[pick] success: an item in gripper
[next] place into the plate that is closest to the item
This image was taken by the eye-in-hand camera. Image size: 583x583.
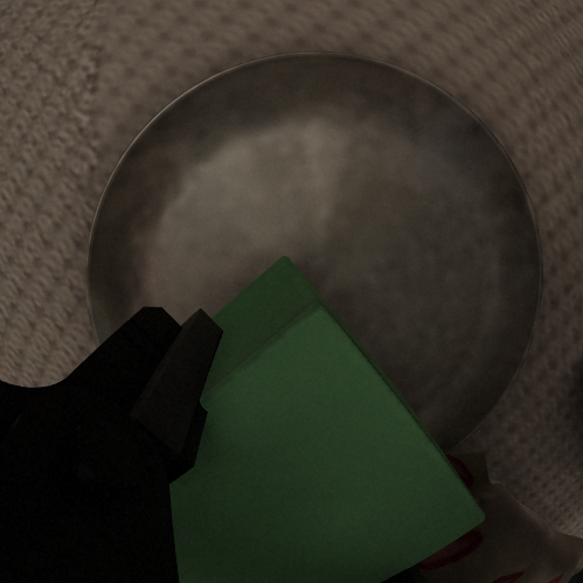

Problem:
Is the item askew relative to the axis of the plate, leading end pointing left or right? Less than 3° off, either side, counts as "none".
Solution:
left
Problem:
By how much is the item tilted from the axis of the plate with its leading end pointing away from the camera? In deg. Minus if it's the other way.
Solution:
0
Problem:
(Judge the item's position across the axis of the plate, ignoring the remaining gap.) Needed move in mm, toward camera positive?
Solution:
17.2 mm
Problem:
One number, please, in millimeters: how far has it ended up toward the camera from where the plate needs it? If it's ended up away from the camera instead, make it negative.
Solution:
-17.2 mm
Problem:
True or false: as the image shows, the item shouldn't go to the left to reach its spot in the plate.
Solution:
True
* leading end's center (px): (275, 387)
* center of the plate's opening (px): (327, 311)
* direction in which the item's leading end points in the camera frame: [-0.04, -0.36, 0.93]
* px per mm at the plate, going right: 3.8
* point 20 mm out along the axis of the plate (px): (337, 338)
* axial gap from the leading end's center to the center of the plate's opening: 7.5 mm
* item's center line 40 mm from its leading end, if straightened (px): (268, 500)
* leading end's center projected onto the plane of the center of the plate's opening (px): (276, 374)
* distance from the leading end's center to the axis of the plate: 23.2 mm
